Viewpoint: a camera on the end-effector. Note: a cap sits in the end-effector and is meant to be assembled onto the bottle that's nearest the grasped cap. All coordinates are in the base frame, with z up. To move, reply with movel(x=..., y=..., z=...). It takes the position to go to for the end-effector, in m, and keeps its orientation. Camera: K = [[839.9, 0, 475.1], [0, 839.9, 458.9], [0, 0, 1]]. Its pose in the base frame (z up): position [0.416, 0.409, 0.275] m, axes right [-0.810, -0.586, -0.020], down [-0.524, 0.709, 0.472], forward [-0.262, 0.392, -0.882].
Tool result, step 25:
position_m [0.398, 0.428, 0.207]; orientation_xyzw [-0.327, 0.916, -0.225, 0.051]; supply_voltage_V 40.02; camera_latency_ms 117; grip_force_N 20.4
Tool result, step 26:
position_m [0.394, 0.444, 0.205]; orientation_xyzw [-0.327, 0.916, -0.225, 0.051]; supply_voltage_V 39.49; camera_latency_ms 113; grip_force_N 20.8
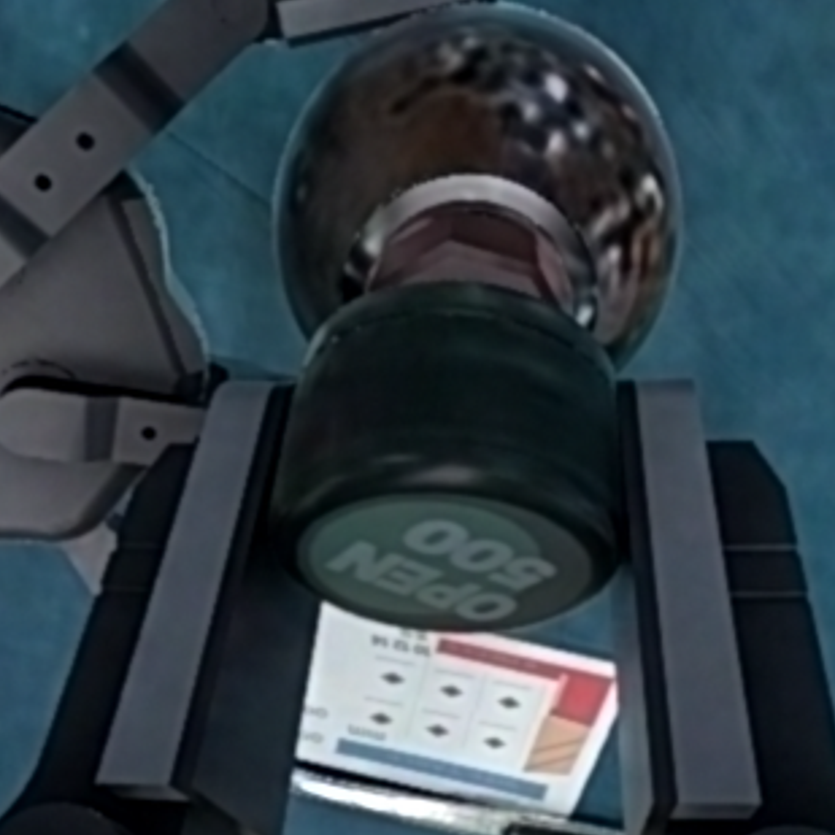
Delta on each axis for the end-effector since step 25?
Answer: [-0.004, 0.016, -0.002]
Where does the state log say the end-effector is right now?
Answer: [0.394, 0.444, 0.205]
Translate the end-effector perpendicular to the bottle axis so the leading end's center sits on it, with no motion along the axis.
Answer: movel(x=0.394, y=0.444, z=0.205)
